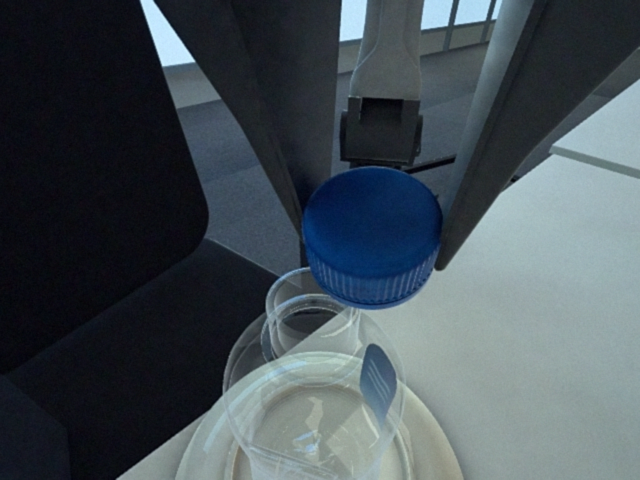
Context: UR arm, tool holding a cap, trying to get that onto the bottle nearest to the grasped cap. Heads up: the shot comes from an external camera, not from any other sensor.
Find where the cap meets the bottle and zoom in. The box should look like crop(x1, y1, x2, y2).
crop(200, 110, 510, 420)
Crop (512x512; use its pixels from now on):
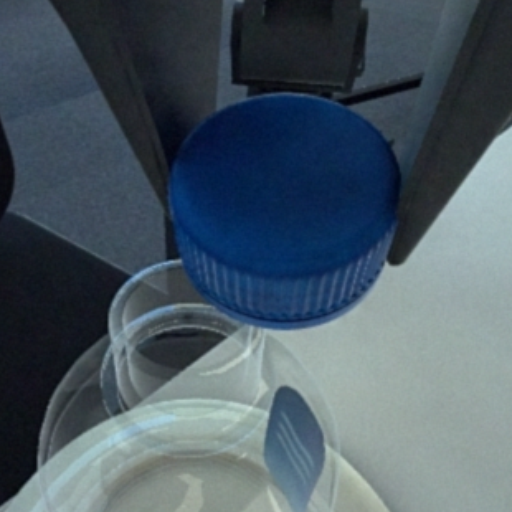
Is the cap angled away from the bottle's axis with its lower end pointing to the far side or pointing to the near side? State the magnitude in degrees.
16 degrees to the far side
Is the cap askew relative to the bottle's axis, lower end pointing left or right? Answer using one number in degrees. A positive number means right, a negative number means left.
5
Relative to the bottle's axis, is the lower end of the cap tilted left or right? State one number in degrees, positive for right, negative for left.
5
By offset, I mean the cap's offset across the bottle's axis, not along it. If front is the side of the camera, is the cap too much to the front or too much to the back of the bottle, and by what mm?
Too much to the back, 4.8 mm.
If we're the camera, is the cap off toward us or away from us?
away from us
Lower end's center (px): [280, 235]
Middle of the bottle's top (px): [187, 312]
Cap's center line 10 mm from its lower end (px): [281, 197]
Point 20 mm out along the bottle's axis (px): [186, 221]
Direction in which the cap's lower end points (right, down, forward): [0.10, 0.58, 0.81]
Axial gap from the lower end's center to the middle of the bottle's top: 14.4 mm
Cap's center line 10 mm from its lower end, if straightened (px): [286, 183]
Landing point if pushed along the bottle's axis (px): [271, 297]
